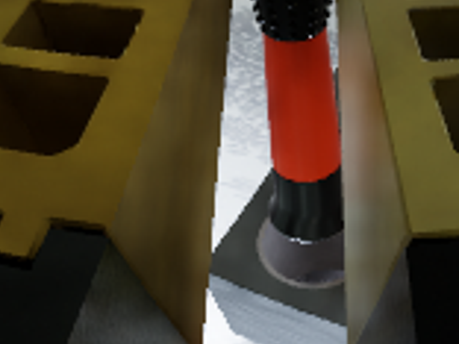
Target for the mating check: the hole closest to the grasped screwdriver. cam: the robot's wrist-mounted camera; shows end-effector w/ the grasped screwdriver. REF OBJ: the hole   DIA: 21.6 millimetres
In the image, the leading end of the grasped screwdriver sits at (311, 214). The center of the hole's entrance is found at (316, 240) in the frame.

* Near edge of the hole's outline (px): (323, 283)
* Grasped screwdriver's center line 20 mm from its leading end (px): (305, 147)
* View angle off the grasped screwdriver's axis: 38°
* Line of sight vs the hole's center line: 27°
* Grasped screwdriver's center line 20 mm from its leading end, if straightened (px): (303, 161)
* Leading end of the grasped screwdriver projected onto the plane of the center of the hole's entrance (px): (317, 247)
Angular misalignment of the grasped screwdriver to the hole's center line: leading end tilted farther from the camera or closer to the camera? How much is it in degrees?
9° closer
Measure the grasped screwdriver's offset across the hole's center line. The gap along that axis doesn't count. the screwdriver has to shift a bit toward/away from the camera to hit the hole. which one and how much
away, 1.9 mm
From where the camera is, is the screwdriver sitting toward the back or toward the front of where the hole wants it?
front
